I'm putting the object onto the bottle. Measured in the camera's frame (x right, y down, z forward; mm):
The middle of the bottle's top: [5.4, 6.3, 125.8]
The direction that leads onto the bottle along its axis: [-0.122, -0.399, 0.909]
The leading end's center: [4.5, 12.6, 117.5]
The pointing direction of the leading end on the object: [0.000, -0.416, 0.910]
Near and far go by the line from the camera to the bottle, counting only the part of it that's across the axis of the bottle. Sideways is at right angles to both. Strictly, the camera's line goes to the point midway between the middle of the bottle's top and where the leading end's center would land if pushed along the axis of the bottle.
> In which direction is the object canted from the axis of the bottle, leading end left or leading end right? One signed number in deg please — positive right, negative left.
7

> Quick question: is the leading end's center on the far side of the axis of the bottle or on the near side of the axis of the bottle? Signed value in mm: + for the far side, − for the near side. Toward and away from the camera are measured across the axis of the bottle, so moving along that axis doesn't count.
1.7

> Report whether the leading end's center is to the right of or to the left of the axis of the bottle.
left
